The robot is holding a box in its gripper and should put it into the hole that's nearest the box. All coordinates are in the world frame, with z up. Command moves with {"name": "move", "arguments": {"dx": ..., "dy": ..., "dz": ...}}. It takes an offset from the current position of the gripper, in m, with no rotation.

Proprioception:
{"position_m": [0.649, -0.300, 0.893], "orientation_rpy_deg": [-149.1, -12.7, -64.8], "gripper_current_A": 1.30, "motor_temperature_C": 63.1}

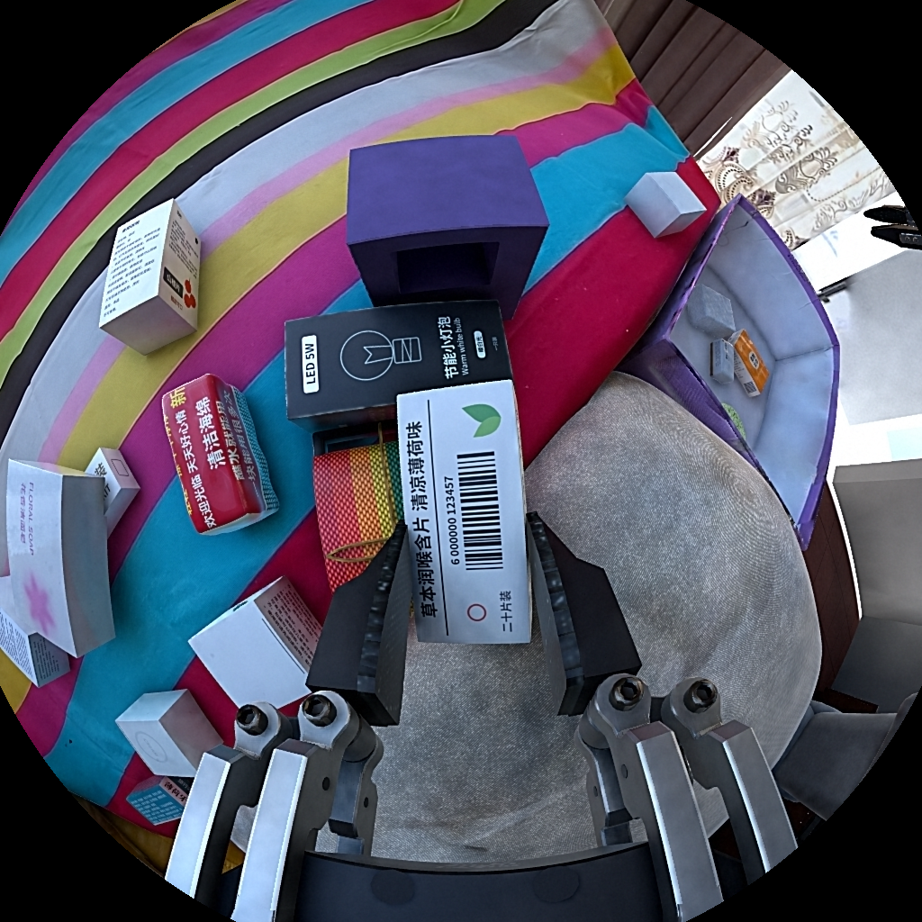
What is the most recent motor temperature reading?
63.1 C
